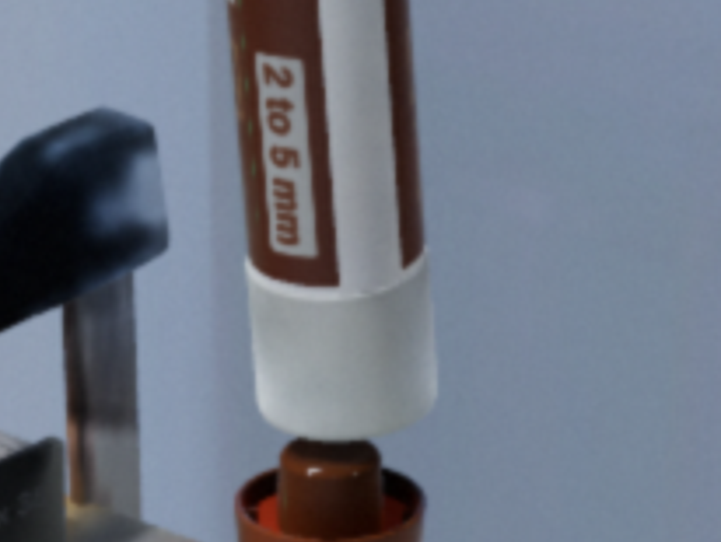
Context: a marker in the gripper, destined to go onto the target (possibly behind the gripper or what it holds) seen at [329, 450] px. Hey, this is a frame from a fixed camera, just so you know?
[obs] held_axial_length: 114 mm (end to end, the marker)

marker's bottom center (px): [347, 399]
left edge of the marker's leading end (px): [258, 404]
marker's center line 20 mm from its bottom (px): [334, 218]
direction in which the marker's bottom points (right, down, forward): [0.08, 0.88, 0.46]
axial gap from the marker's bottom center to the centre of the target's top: 3.0 mm
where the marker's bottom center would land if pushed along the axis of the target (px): [348, 426]
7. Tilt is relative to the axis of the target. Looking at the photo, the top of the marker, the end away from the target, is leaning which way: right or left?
left
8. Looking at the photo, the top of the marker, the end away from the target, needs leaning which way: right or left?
right
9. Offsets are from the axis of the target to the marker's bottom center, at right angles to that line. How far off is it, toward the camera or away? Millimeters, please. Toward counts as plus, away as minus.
-5.7 mm
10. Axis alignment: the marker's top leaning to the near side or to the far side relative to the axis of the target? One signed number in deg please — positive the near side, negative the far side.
4
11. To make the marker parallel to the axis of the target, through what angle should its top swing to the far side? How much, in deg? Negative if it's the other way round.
4
